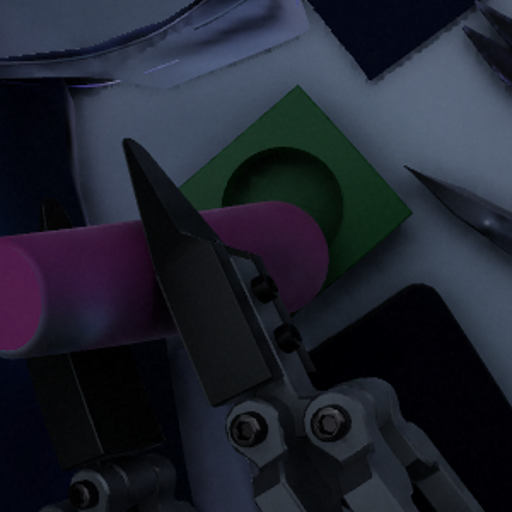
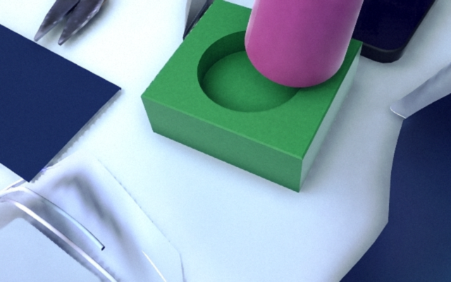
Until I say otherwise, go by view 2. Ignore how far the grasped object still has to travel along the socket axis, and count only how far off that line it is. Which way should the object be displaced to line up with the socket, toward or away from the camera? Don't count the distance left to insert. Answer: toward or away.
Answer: toward
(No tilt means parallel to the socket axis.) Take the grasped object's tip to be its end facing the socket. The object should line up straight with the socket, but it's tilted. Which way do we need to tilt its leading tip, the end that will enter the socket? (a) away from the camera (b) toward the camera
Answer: b
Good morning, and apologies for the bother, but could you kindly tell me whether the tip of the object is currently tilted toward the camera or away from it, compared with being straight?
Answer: Away
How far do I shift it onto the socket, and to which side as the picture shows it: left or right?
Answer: 17.3 mm to the left
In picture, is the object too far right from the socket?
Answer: Yes
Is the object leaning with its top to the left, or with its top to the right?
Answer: Top to the right
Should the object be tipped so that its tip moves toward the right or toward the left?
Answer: Its tip should move toward the right.
